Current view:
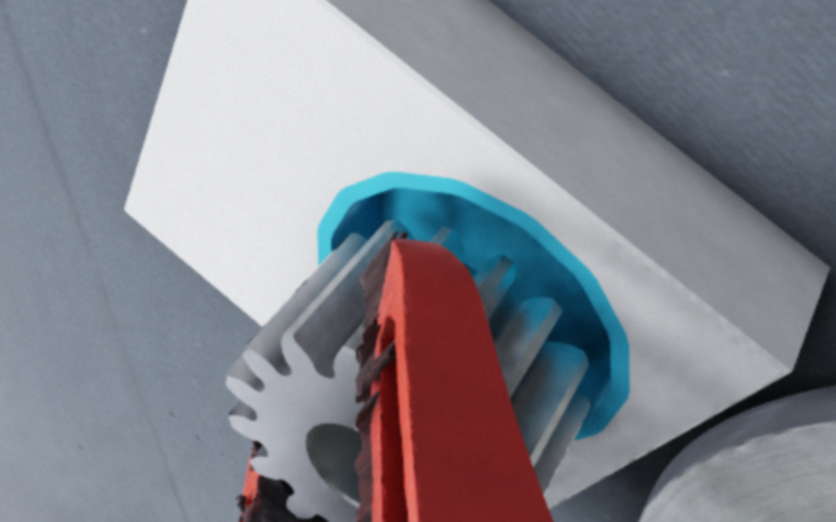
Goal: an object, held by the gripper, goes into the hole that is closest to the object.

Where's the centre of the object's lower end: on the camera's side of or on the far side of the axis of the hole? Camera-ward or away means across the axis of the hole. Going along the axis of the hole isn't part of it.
far side

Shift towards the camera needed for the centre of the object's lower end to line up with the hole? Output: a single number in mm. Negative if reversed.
1.9

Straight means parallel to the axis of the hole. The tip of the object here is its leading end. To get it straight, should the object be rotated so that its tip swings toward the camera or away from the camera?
Toward the camera

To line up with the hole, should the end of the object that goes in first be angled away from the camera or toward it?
toward

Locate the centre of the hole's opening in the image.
[461, 317]

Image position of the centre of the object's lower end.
[450, 342]

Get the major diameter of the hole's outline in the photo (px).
319

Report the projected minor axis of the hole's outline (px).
192

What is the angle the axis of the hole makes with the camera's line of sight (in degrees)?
53

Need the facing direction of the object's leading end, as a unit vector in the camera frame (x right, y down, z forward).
[0.51, -0.53, 0.68]

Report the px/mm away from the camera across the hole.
4.2

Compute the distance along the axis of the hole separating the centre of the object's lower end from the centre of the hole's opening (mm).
3.2

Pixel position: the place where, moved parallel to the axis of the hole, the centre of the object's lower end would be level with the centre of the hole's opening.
[460, 327]
